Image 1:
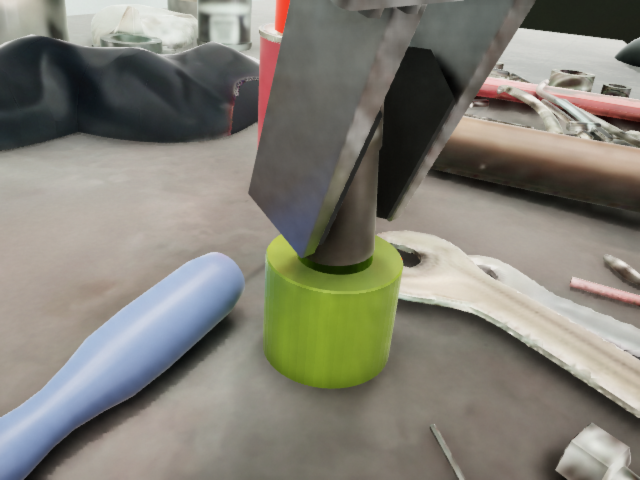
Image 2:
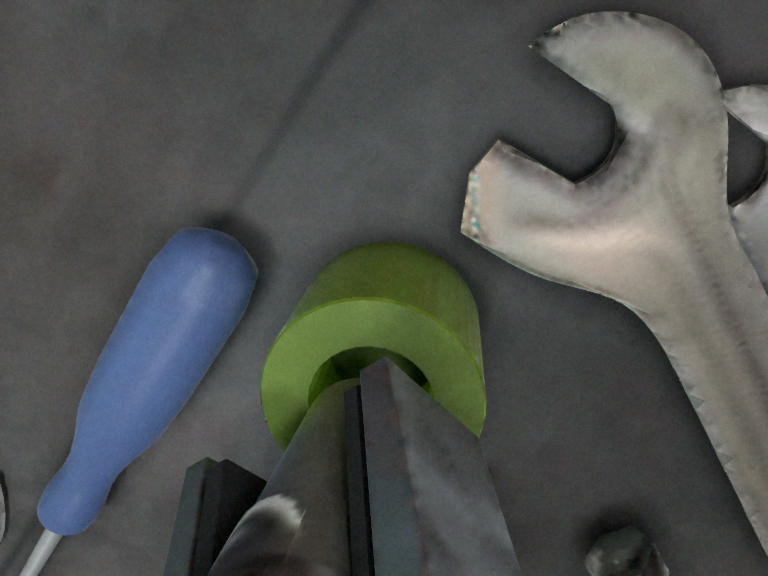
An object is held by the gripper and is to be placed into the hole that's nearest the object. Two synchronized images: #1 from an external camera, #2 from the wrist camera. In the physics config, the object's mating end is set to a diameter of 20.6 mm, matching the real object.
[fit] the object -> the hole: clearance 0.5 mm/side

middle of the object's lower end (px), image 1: (337, 247)
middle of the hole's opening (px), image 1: (334, 254)
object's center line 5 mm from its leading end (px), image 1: (337, 231)
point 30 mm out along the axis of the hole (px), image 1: (345, 152)
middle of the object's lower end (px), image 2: (366, 433)
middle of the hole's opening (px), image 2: (370, 404)
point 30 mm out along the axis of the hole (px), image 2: (340, 532)
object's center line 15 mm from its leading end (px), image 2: (344, 490)
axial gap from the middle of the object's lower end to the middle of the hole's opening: 3.9 mm
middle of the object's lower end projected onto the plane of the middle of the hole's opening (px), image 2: (369, 420)
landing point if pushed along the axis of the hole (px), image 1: (335, 260)

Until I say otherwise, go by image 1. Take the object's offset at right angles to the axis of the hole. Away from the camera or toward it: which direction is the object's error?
Toward the camera.

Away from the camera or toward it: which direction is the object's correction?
Away from the camera.

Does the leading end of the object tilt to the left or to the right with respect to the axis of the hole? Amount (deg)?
right, 4°

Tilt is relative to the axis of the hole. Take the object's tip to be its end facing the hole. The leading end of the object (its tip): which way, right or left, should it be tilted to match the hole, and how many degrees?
Left, 4°

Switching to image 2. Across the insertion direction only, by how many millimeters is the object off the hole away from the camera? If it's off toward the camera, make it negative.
+3.2 mm

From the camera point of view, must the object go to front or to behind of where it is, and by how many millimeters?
To front, 3.2 mm

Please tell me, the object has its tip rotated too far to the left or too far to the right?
Too far to the right.

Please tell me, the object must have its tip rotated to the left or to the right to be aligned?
To the left.
